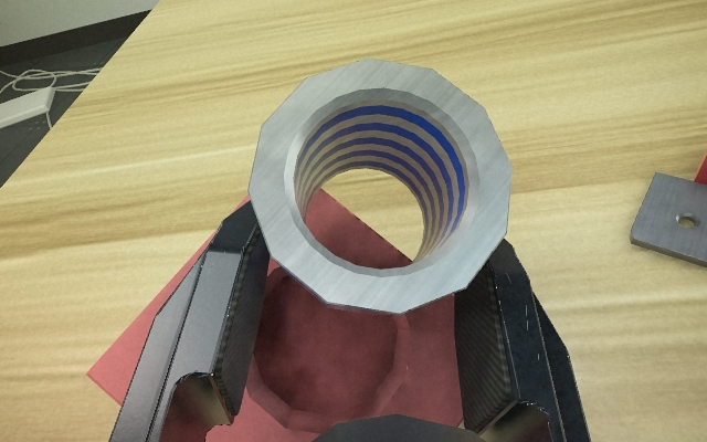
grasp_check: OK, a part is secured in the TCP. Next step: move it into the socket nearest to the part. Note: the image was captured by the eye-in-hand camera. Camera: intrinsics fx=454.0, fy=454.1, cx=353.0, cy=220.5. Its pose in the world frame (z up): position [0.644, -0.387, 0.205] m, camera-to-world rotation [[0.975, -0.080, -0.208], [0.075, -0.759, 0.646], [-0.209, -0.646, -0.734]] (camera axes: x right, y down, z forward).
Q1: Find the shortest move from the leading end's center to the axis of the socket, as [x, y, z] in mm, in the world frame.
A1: [-11.3, -28.0, -11.8]
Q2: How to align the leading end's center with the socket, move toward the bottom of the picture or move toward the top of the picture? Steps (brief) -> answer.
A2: Leading end at [364, 226], socket at [324, 340]
Gap along the axis ≈ 11.1 mm
Pushed straight in, it lands at [361, 233]
Its miss has a component of 107.2 px toward the top of the picture
Scale that way ≈ 3.5 px/mm
Offset = 107.2 / 3.5 = 30.6 mm
=> Down
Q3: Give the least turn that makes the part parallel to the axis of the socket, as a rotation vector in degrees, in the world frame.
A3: [0, 0, 0]
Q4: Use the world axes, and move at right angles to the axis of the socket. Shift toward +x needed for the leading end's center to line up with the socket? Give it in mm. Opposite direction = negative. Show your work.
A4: Move to the right ≈ -10.7 mm, along [0.96, 0.10, -0.25]
Move toward the bottom of the picture ≈ 30.6 mm, along [-0.03, -0.88, -0.48]
x: -10.7 × 0.96 + 30.6 × -0.03 = -11.2 mm
=> -11.2
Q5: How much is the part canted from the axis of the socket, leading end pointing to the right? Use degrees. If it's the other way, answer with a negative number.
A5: 0
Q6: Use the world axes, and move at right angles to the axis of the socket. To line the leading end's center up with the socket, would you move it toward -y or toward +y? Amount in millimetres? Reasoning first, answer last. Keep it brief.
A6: Move to the right ≈ -10.7 mm, along [0.96, 0.10, -0.25]
Move toward the bottom of the picture ≈ 30.6 mm, along [-0.03, -0.88, -0.48]
y: -10.7 × 0.1 + 30.6 × -0.88 = -28.0 mm
=> 28.0 mm -y
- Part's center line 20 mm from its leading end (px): [371, 209]
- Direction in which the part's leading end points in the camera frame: [-0.05, 0.20, 0.98]
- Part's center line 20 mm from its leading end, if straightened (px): [371, 208]
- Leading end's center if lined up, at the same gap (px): [323, 342]
